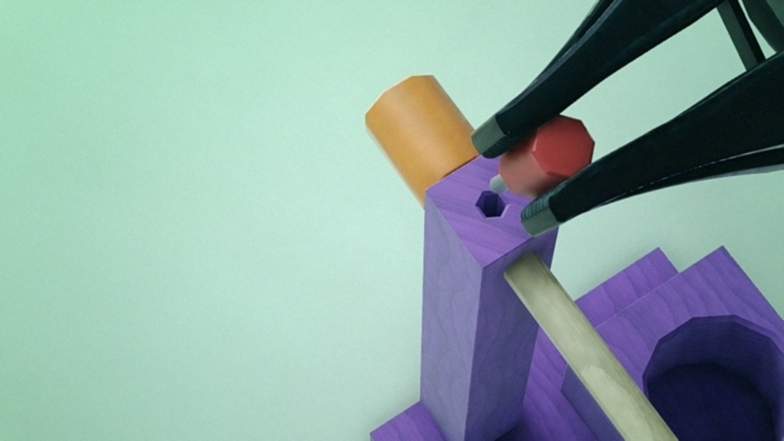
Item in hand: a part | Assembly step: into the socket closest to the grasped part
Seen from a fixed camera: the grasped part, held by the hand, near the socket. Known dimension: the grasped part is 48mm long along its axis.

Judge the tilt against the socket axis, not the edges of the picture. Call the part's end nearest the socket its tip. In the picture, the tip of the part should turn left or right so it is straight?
right
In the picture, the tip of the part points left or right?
left
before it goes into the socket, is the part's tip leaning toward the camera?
no
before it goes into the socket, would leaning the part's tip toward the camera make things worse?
no
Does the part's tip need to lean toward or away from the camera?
It needs to lean toward the camera.
